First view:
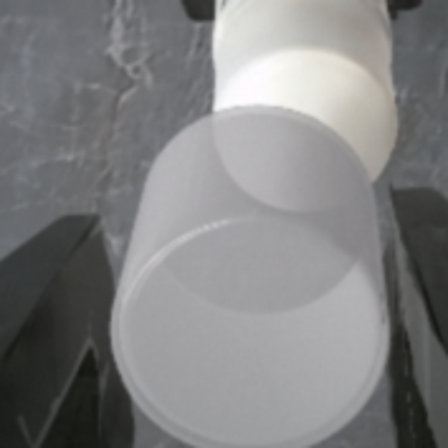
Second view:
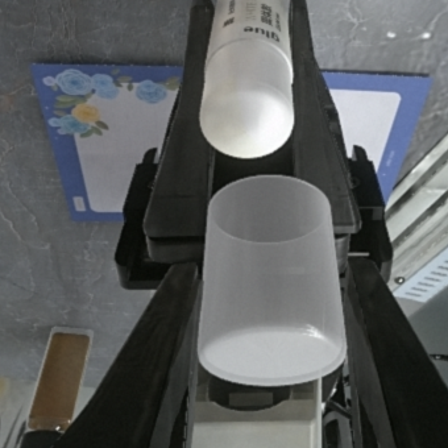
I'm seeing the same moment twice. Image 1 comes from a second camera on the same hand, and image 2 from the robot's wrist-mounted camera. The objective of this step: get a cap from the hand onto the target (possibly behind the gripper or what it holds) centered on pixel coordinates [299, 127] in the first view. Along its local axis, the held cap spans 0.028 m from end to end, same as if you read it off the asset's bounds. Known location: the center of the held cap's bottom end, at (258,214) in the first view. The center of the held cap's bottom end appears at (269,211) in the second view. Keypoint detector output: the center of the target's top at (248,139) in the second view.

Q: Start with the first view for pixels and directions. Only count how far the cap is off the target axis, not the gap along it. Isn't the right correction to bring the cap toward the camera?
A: Yes

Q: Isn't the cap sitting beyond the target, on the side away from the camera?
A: Yes

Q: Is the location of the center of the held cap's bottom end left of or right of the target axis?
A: Left

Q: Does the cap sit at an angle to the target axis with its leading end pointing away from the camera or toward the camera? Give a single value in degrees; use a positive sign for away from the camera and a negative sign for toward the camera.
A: 0.4
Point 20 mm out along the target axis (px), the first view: (298,194)
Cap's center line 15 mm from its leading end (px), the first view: (254,277)
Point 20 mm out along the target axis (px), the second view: (248,213)
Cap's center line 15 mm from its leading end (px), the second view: (270,283)
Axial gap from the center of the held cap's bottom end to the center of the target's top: 20.9 mm
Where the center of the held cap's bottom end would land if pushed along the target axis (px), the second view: (267,134)
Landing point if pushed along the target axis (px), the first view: (264,143)
